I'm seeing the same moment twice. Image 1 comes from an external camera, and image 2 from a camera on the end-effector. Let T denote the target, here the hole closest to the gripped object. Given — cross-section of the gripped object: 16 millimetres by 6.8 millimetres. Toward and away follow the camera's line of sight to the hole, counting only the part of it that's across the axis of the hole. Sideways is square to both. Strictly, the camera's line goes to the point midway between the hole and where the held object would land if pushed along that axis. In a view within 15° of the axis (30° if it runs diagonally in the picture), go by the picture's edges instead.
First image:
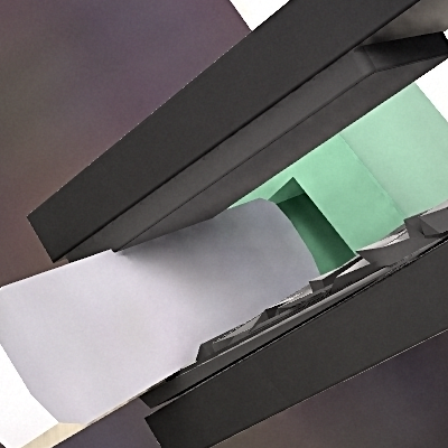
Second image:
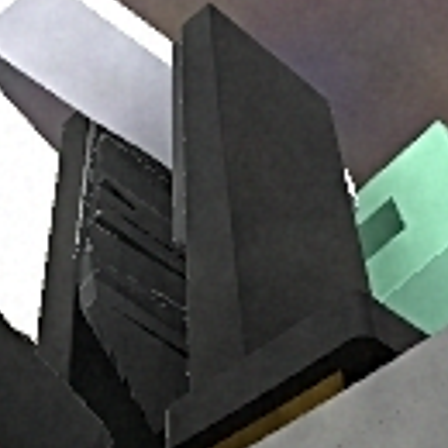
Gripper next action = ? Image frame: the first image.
Tilt the gripped object's tail end 3° farther from the camera, pivoting on its leading end. Twist it 7° counterclockwise, as seen from its tail end. Then slide it straight in.
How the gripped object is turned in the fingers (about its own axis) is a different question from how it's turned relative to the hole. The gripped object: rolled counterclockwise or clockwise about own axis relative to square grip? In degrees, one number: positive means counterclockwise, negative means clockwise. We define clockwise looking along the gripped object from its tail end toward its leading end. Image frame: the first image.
2
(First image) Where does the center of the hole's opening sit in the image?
x=309, y=239
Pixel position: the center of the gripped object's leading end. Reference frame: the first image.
x=284, y=249
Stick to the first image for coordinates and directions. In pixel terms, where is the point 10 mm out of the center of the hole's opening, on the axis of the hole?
x=283, y=252
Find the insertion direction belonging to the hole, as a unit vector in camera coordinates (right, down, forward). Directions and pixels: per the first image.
[0.44, -0.19, 0.88]
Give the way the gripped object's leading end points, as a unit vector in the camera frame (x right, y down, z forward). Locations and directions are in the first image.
[0.40, -0.17, 0.90]
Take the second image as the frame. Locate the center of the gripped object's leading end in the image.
x=333, y=219
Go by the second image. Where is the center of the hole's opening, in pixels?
x=361, y=243
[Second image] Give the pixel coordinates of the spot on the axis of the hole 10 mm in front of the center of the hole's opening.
x=325, y=218
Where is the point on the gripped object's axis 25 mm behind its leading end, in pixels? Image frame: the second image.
x=237, y=154
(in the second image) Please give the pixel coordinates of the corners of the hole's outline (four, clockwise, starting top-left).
x=318, y=258, x=391, y=196, x=406, y=227, x=330, y=291
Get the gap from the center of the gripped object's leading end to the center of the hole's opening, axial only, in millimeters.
8.4
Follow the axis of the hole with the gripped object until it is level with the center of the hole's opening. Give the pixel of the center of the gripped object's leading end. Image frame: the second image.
x=363, y=240
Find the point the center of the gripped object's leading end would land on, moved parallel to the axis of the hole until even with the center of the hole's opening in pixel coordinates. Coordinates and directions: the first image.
x=306, y=238
